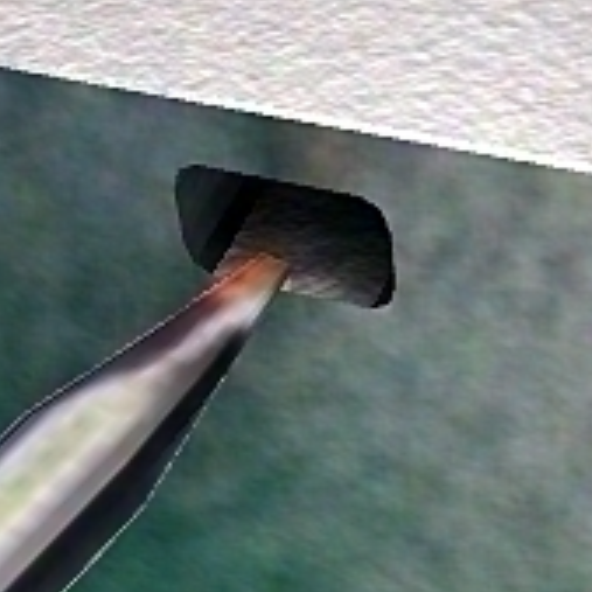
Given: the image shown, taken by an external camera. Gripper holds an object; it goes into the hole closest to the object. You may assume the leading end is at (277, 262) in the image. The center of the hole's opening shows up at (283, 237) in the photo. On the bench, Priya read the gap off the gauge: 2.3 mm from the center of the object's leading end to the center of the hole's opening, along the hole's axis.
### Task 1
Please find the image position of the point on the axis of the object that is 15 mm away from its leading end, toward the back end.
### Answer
(137, 404)
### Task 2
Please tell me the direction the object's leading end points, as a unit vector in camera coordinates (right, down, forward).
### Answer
[0.65, -0.63, 0.43]
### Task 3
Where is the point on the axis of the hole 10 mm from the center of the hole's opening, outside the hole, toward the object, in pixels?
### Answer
(224, 337)
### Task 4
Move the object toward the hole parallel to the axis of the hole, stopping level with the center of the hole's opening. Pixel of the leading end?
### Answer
(290, 240)
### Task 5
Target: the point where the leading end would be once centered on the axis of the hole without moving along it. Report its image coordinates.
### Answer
(270, 259)
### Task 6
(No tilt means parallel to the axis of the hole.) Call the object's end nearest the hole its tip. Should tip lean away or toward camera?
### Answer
away
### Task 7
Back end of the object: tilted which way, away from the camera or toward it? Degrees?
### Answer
Away from the camera, 7°
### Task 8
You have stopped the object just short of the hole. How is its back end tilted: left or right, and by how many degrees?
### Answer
Left, 12°
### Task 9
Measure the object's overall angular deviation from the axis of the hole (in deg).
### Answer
14 deg
